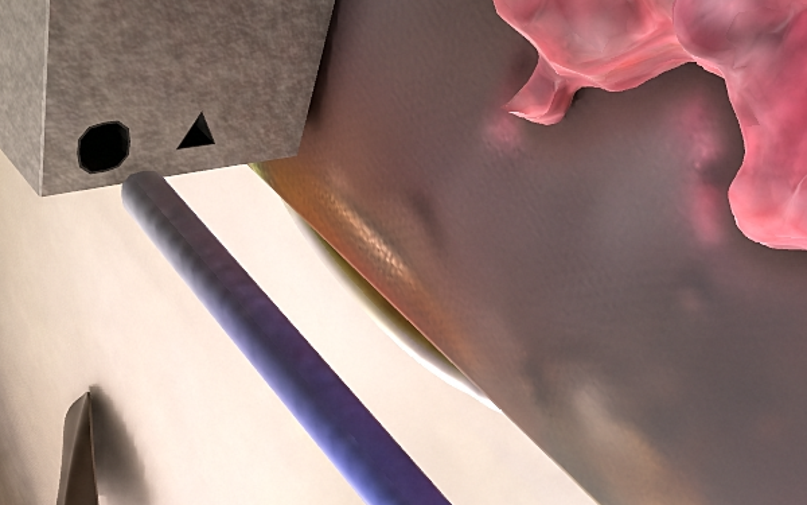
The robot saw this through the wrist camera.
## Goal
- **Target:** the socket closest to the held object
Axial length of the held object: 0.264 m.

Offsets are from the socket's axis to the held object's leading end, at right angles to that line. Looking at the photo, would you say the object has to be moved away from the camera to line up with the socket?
No

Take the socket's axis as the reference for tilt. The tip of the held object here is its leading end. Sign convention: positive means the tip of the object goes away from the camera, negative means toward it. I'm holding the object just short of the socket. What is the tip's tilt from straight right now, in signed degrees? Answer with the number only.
10

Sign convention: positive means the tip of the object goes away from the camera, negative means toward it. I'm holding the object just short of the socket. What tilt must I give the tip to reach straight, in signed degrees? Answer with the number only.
-10

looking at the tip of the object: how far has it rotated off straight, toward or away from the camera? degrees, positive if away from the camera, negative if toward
+10°
